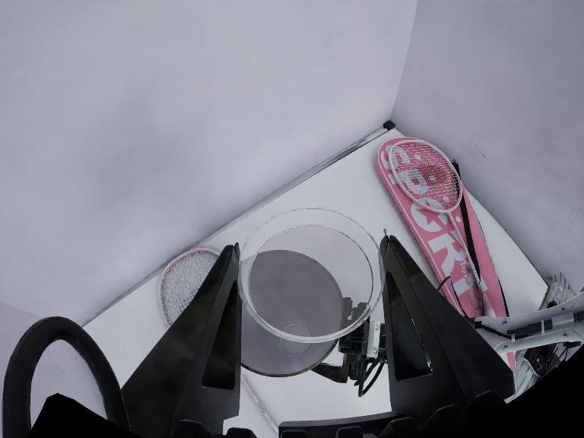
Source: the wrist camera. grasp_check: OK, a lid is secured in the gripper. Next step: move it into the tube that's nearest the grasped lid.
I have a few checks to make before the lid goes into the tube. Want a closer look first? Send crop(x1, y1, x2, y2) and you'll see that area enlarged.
crop(130, 98, 470, 438)
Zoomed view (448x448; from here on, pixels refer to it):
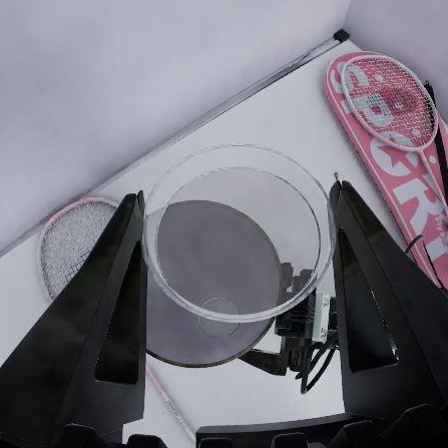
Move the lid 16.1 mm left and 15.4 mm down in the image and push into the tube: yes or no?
No. Swing the lid's back end 6° down in the image, pivoting on its bottom. Then make that move, and guide it straight in.
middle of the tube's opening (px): (194, 280)
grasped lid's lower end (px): (238, 237)
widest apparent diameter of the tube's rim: 166 px
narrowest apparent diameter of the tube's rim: 160 px
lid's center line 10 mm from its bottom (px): (238, 226)
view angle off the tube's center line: 10°
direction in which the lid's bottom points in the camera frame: [0.06, 0.58, 0.81]
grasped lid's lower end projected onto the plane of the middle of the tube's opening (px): (237, 240)
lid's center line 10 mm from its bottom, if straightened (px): (238, 229)
